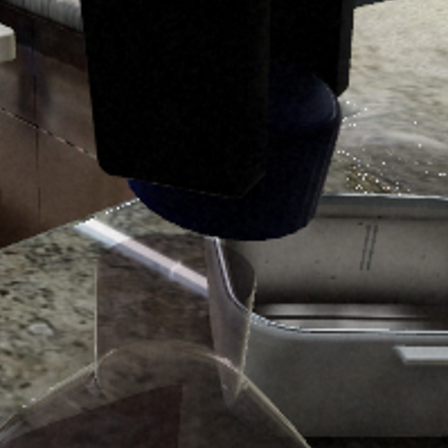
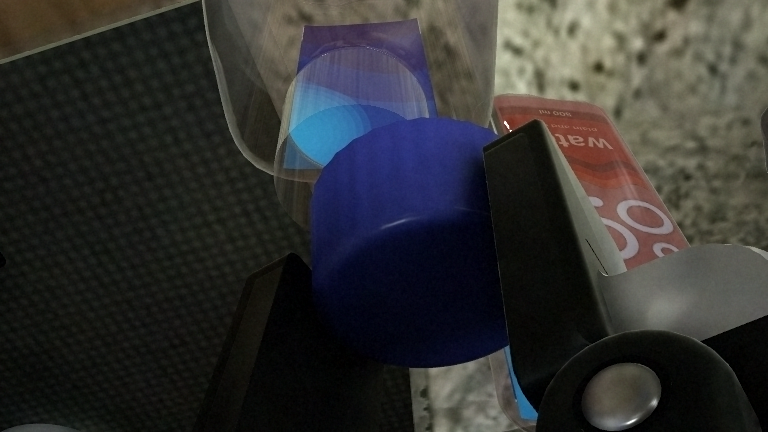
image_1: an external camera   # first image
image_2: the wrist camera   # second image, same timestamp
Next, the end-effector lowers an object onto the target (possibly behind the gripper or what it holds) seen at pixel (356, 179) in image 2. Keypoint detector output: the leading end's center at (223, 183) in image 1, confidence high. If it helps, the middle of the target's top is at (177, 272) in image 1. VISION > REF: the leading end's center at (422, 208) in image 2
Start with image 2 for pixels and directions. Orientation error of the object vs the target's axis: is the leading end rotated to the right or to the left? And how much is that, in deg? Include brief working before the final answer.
Leading end at (422, 208)
10 mm back along its center line: (430, 261)
If it were straight, that would be at (428, 254)
The difference has a component of 1.6 px to the right
At about 7.84 px/mm, that's 1.6 / 7.84 = 0.2 mm
Its back end leans asin(0.2 / 10) = 1° that way, so its leading end points to the left
Answer: Left, 1°
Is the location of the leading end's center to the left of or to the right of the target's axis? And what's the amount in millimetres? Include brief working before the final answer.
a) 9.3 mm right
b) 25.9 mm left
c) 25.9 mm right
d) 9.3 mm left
Leading end at (422, 208), target at (356, 179)
Gap along the axis ≈ 12.6 mm
Pushed straight on, it lands at (415, 161)
Its miss has a component of 60.4 px to the right
Scale that way ≈ 6.49 px/mm
Offset = 60.4 / 6.49 = 9.3 mm
Answer: a
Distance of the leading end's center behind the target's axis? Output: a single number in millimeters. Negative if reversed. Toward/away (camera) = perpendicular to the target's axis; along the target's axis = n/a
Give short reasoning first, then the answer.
Image 2: leading end at (422, 208), target at (356, 179)
Image 1: leading end at (223, 183), target at (177, 272)
Let g be the gap along the axis, d the offset away from image 2's camera, and s the offset to the right in image 2
s ≈ 9.3 mm
In image 2 it looks 4.2 mm out along the axis: 0.54 g + 0.84 d - 0.07 s = 4.2
In image 1 it looks 14.6 mm out along the axis: 0.85 g - 0.43 d + 0.3 s = 14.6
Solving: g = 12.7 mm, d = -2.4 mm
Answer: -2.4
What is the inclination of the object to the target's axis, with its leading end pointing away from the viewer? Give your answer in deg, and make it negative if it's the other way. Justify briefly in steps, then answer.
If it were straight, the object would be seen about 36° from end-on
It's seen about 43° from end-on
Its back end leans 43 - 36 = 7° away from the viewer, so its leading end points toward the viewer
Answer: -7
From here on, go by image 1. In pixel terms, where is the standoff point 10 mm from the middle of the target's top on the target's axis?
(181, 216)
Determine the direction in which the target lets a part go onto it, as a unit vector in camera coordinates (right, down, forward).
[-0.09, 0.81, 0.59]
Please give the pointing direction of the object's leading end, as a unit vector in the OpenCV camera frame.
[-0.18, 0.73, 0.65]
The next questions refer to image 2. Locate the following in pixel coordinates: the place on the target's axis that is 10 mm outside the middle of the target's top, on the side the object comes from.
(356, 216)
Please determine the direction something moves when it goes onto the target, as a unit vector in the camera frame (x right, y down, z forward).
[-0.04, -0.59, 0.81]
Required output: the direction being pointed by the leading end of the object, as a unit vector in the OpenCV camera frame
[-0.06, -0.69, 0.72]
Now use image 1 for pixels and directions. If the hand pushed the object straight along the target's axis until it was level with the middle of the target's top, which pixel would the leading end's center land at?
(216, 252)
